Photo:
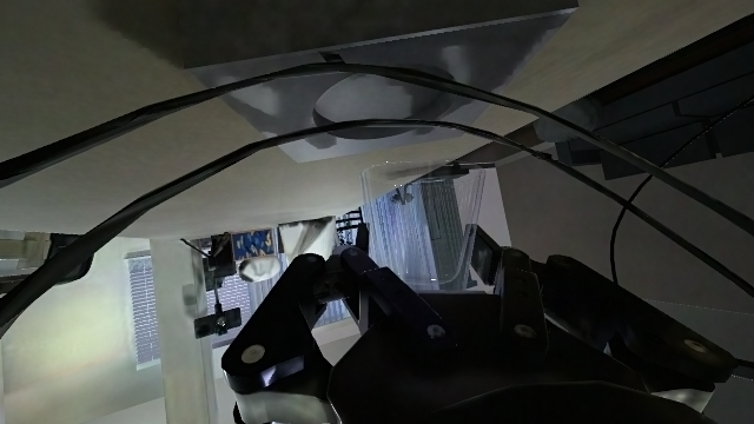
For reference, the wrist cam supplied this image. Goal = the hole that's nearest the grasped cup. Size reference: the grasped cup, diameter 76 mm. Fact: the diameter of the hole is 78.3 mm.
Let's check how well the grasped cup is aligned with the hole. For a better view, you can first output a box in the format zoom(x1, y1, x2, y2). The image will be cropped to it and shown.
zoom(170, 0, 550, 380)
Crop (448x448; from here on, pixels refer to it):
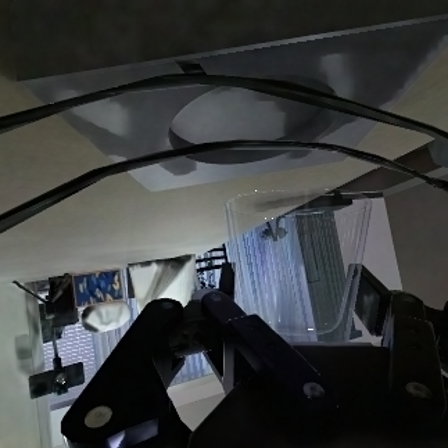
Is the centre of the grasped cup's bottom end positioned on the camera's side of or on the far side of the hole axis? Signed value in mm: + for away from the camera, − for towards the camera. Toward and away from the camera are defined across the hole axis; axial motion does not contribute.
24
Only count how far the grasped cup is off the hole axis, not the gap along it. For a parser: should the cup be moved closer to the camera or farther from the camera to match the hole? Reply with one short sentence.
It should be moved closer to the camera.
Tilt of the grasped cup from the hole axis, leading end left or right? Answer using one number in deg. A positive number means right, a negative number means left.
11
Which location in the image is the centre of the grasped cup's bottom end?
(294, 206)
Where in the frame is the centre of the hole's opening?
(253, 131)
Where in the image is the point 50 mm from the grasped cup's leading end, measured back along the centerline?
(293, 301)
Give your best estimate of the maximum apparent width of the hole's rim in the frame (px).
174 px
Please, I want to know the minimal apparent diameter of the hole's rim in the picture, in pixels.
82 px
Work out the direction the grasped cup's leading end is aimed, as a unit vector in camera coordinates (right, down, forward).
[0.02, -1.00, 0.07]
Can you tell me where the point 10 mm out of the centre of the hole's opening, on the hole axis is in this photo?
(257, 151)
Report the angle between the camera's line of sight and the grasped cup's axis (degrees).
77°
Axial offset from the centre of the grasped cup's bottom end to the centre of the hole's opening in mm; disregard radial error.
34 mm
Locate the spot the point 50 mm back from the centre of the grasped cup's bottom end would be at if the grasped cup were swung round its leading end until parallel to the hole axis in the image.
(311, 299)
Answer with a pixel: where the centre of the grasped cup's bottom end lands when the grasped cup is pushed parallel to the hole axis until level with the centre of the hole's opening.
(283, 145)
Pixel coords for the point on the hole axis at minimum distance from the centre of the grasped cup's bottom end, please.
(265, 202)
